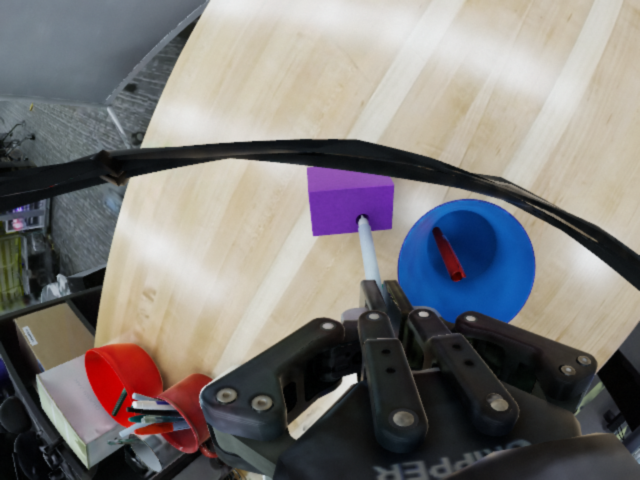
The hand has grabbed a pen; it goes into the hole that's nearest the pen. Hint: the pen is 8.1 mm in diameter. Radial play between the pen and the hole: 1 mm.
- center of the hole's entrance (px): (362, 220)
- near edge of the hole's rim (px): (361, 214)
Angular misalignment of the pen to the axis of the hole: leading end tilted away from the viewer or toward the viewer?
toward
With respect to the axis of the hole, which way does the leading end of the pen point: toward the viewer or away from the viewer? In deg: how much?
5° toward
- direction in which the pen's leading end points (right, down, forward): [-0.01, -0.67, 0.74]
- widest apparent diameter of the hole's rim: 15 px
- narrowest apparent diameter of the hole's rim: 12 px
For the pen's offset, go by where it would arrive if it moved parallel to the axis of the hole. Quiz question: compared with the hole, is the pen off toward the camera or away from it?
Toward it
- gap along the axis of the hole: 0.12 cm
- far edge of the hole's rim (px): (364, 225)
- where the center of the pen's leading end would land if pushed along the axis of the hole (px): (361, 214)
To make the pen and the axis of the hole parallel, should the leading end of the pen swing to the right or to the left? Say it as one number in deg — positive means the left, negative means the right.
4
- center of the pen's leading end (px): (362, 215)
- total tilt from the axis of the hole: 6°
